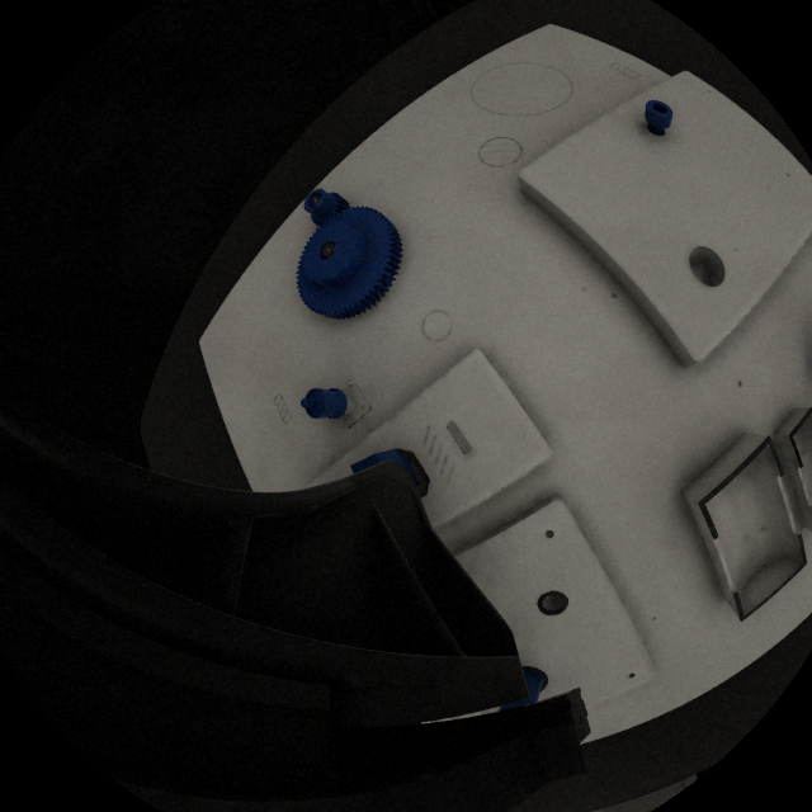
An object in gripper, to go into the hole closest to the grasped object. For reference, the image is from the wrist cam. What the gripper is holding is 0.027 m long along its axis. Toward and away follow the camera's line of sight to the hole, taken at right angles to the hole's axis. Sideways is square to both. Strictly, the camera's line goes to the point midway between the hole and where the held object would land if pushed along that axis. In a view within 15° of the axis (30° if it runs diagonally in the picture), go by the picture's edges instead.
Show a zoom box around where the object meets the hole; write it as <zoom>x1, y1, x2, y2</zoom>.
<zoom>340, 390, 470, 520</zoom>
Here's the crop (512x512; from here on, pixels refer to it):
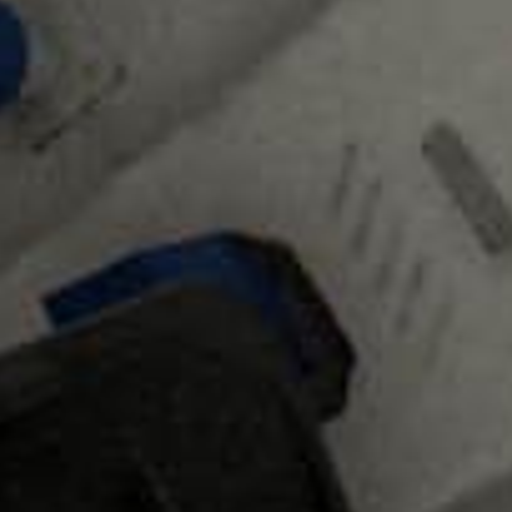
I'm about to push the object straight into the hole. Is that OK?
Yes. It's lined up and straight, so slide it straight in.
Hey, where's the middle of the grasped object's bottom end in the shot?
[260, 330]
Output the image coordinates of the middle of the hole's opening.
[269, 333]
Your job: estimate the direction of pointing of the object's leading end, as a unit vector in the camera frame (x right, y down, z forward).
[0.42, 0.01, 0.91]
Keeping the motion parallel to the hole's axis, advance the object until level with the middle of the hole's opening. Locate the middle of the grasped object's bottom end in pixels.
[266, 328]
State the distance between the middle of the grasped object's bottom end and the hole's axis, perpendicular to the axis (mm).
0.6 mm
